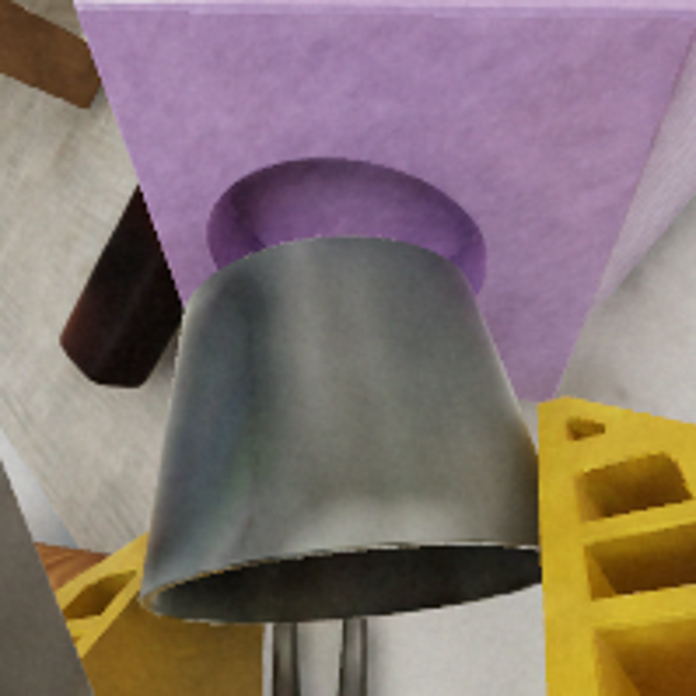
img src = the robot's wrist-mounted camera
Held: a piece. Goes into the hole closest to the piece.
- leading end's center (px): (327, 310)
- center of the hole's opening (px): (342, 260)
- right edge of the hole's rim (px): (483, 283)
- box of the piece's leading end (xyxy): [185, 228, 468, 370]
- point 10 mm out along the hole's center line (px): (336, 300)
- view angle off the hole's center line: 53°
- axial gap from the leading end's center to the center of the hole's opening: 17.5 mm
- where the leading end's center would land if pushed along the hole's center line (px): (339, 236)

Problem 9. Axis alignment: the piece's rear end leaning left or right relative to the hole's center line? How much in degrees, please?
right, 14°

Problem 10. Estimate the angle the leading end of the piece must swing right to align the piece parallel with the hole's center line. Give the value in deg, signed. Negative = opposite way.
14

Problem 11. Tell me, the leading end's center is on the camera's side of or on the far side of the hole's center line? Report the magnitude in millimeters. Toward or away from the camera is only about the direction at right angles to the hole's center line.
camera's side, 7.3 mm

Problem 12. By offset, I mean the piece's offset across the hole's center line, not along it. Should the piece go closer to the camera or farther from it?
Farther

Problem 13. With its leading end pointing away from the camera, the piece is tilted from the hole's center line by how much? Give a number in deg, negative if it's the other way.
-4

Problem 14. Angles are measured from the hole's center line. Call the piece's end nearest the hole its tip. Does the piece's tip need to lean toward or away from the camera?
It needs to lean away from the camera.

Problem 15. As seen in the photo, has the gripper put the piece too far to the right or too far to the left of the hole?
It has put it too far to the left.
